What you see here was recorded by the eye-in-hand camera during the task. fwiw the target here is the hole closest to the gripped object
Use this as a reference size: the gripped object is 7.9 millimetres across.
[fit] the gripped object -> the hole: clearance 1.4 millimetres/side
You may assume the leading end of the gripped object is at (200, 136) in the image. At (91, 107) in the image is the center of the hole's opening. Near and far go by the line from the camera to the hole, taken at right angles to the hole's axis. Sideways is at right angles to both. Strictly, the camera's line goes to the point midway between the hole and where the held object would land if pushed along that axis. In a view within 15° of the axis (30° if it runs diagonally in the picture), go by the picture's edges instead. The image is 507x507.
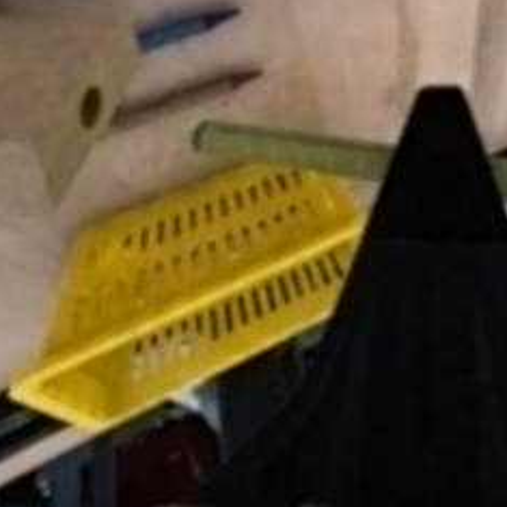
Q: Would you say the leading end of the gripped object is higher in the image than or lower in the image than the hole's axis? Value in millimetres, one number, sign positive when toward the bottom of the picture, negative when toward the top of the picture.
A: 9.3
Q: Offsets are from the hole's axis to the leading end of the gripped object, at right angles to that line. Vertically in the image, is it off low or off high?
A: Low
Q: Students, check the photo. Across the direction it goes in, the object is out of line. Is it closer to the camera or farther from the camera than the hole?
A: Closer
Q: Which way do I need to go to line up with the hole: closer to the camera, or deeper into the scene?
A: Deeper into the scene.
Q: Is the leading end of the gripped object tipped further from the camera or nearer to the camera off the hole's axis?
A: Further
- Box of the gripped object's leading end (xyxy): [190, 120, 210, 153]
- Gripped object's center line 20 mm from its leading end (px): (271, 146)
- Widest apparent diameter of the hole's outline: 46 px
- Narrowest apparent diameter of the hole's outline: 21 px
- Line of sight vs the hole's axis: 64°
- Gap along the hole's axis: 29.1 mm
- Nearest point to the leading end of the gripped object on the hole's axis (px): (207, 96)
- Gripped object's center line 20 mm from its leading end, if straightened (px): (281, 129)
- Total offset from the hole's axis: 10.1 mm
